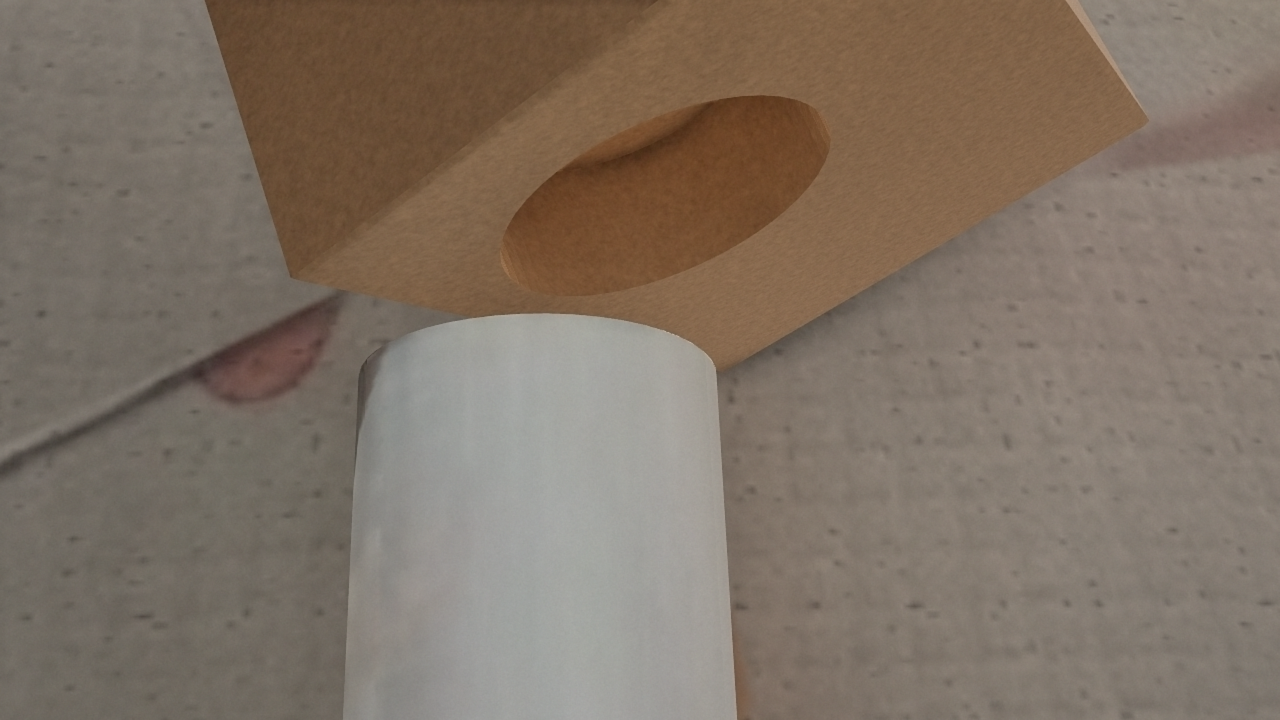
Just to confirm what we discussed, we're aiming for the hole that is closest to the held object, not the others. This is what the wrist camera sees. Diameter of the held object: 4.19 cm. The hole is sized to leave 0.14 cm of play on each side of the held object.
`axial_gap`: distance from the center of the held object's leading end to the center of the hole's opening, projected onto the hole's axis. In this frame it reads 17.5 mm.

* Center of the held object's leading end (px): [539, 381]
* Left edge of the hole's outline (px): [504, 271]
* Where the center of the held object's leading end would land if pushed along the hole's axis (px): [492, 256]
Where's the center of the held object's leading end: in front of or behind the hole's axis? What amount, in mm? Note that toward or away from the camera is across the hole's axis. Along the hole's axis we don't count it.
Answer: In front, 5.2 mm
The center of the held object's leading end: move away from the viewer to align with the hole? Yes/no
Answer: Yes
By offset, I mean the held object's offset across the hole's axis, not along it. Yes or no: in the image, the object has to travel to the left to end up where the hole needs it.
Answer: No
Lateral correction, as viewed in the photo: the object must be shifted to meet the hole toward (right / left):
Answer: Right
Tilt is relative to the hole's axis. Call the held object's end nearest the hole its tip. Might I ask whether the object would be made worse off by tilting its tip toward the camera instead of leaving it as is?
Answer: No
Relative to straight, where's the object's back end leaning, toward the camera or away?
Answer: It's leaning toward the camera.
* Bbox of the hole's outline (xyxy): [500, 96, 831, 296]
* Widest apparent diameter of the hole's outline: 355 px
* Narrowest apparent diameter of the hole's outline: 152 px
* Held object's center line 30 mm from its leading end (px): [541, 637]
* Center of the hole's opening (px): [667, 205]
